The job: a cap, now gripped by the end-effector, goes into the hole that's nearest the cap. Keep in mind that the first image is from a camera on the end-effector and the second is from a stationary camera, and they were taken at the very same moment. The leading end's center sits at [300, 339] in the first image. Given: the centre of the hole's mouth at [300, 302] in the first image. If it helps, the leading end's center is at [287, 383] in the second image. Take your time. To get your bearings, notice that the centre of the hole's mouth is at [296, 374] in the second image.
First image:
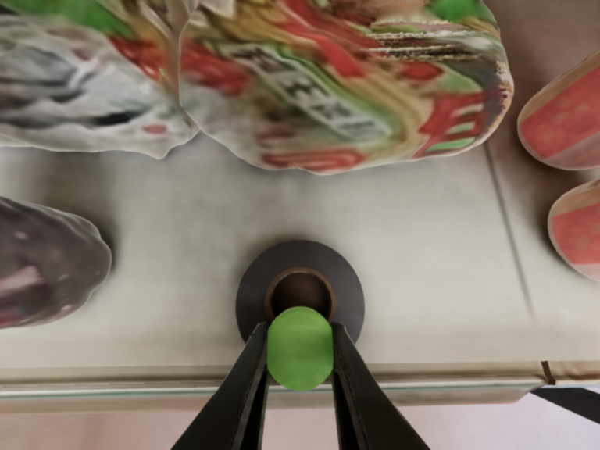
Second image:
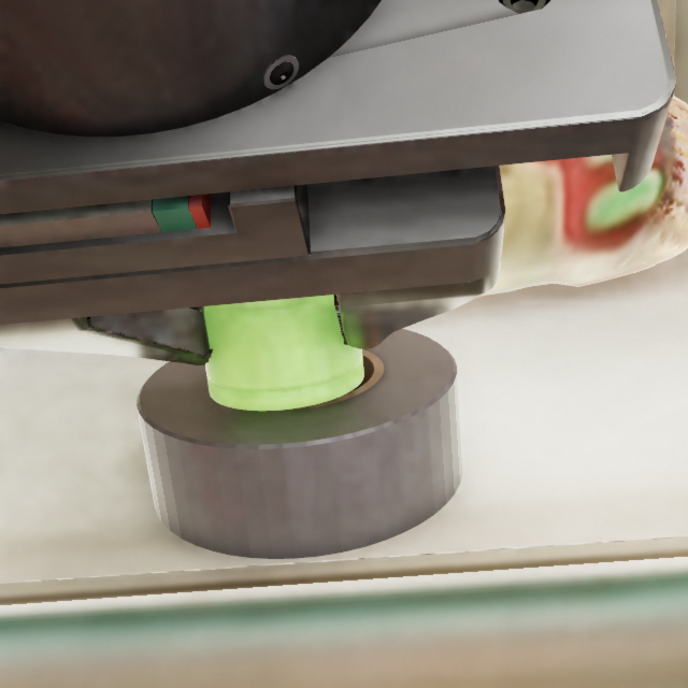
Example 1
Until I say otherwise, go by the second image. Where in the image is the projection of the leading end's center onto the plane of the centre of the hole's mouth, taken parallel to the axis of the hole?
[289, 406]
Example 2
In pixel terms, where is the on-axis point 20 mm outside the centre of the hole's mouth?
[285, 282]
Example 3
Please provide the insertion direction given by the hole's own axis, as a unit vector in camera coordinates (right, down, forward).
[0.09, 0.93, 0.35]
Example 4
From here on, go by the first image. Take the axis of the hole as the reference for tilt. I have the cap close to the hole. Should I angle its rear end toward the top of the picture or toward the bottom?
Bottom
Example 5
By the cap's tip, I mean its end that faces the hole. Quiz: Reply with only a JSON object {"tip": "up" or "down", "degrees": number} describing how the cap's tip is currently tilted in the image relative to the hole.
{"tip": "down", "degrees": 3}
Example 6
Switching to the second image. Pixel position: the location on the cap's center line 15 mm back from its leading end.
[278, 308]
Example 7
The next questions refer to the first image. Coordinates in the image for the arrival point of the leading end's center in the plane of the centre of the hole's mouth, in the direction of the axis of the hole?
[300, 337]
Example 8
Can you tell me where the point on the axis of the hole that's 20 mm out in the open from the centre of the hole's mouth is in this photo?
[300, 305]
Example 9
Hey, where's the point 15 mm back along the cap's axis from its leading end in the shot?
[300, 346]
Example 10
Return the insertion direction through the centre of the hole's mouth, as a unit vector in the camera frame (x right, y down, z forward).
[-0.01, 0.27, 0.96]
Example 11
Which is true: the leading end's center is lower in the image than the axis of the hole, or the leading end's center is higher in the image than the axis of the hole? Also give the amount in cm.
lower, 1.61 cm
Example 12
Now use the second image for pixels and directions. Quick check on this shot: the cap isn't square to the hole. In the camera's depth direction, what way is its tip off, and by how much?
Toward the camera, 3°
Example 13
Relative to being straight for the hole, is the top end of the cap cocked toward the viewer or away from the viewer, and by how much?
Away from the viewer, 3°
